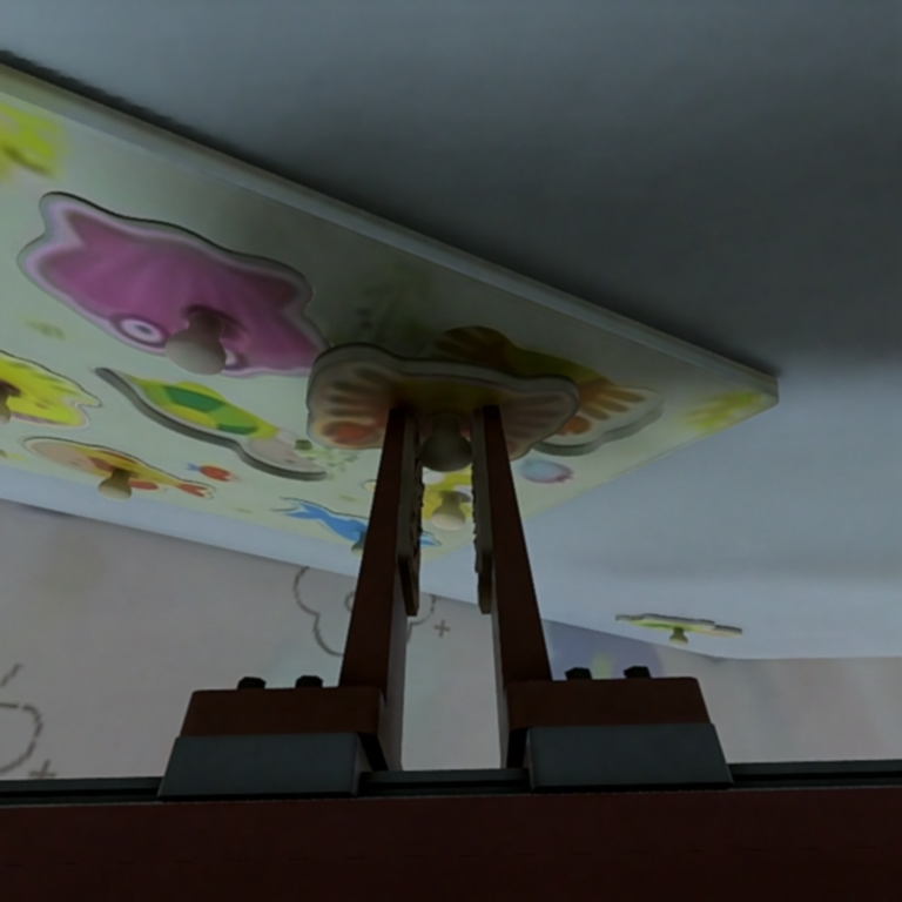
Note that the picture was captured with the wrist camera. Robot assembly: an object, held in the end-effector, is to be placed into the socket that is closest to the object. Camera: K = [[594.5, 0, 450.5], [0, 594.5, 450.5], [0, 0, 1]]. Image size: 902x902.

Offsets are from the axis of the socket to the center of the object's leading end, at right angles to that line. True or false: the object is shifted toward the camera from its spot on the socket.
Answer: True

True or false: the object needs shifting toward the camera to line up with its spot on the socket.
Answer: False

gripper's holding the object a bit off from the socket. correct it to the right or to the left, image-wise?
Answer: to the right

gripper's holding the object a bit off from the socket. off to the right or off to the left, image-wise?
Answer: to the left

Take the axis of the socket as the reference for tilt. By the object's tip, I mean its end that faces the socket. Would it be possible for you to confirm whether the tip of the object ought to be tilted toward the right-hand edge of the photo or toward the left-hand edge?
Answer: It ought to be tilted toward the right-hand edge.

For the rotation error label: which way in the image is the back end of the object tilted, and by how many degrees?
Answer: Right, 9°

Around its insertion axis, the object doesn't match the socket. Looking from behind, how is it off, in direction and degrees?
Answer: Counter-clockwise by 6°

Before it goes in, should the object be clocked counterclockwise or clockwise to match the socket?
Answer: clockwise
